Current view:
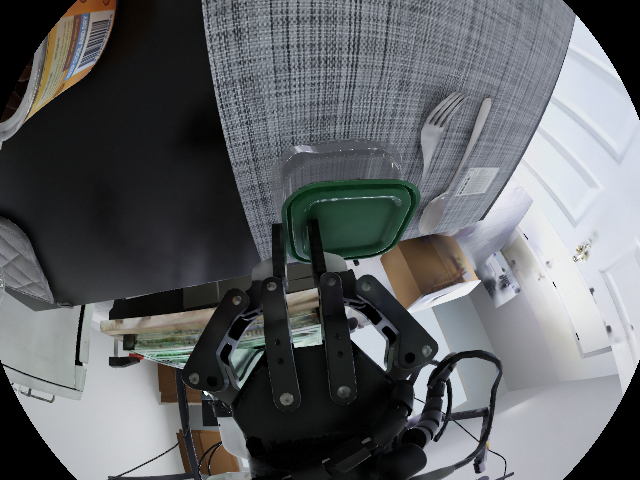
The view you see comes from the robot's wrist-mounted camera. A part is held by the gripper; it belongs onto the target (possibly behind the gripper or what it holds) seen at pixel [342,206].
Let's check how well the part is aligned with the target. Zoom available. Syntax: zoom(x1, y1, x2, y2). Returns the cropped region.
zoom(210, 100, 430, 320)
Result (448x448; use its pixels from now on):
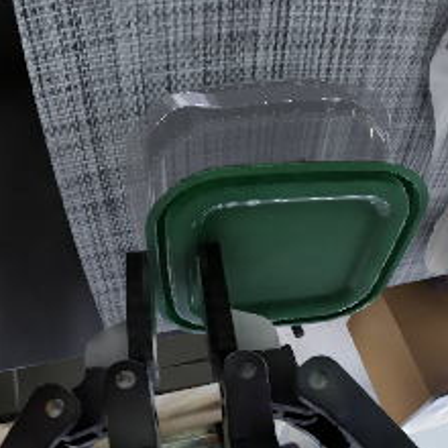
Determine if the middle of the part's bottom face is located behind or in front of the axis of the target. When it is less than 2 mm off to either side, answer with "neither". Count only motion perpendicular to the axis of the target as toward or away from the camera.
behind
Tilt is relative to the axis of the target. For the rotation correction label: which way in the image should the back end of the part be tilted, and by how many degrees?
Right, 6.8°
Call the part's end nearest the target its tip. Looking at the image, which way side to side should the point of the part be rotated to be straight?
Left
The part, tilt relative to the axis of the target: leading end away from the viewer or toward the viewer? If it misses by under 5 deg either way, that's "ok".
ok
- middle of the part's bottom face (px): (282, 253)
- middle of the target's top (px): (270, 216)
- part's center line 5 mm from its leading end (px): (285, 264)
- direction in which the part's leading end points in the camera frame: [-0.13, -0.83, 0.55]
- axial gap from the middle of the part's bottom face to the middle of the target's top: 11.7 mm
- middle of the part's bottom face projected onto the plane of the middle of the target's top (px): (272, 228)
